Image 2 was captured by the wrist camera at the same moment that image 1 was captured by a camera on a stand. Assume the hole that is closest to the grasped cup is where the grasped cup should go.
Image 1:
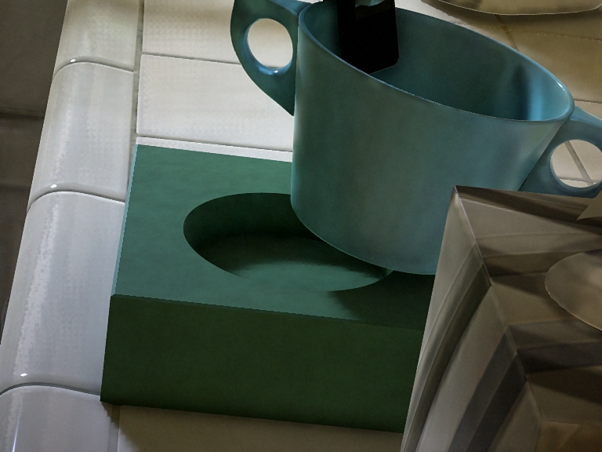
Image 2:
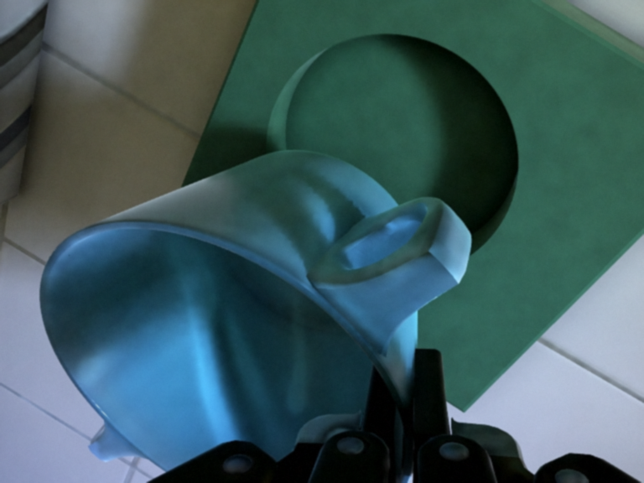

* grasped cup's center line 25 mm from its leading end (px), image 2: x=283, y=290
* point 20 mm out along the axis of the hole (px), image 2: x=367, y=190
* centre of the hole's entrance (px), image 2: x=384, y=166
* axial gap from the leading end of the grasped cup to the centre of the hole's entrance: 10.5 mm

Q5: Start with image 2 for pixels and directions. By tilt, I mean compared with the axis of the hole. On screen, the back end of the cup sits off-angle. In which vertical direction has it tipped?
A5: Down
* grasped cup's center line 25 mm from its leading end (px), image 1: x=401, y=165

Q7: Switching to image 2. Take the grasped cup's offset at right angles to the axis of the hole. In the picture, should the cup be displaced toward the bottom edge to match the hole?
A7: No

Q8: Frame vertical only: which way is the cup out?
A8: Toward the bottom

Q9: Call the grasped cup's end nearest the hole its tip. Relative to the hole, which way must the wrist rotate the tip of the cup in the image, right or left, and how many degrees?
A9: Left, 4 degrees

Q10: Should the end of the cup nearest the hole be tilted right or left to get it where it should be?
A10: left

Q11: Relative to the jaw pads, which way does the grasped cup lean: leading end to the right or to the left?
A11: right
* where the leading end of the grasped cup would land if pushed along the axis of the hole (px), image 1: x=374, y=255
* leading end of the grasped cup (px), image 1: x=379, y=228
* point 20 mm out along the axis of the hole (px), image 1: x=299, y=188
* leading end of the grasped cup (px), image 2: x=316, y=241
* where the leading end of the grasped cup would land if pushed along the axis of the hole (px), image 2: x=326, y=227
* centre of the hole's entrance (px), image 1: x=291, y=239

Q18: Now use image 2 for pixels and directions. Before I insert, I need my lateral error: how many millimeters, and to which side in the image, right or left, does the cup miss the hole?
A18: 18.3 mm, left
